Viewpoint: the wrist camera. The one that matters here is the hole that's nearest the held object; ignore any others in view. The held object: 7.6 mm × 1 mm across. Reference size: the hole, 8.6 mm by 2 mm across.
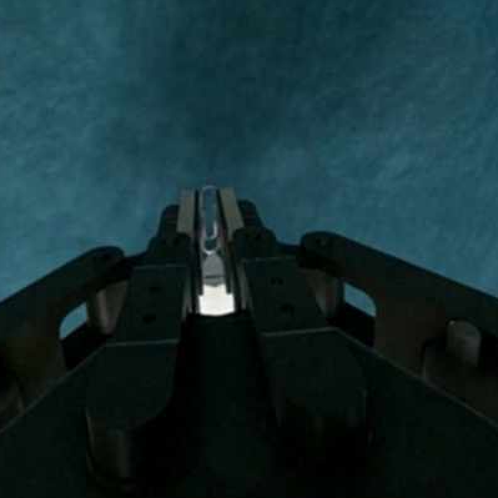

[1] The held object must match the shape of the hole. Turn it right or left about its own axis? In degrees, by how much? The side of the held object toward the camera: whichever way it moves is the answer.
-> Can't tell exactly from this view: probably between 26 deg left and 3 deg right. A closer look or another angle would help.
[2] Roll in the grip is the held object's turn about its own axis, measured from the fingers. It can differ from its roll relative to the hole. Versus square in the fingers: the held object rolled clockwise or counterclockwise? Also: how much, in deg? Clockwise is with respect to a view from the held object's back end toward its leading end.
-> Hard to tell from this view: somewhere between 5 deg clockwise and 25 deg counterclockwise. I'd look again from closer, or from another side.
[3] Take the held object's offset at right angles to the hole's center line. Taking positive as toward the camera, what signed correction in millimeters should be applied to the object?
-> -6.7 mm
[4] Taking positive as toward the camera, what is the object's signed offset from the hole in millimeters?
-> +6.7 mm
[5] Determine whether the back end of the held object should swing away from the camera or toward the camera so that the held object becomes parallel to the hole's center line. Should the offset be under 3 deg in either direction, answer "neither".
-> neither
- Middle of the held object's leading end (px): [211, 253]
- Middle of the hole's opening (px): [214, 276]
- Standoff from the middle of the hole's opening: 14.8 mm
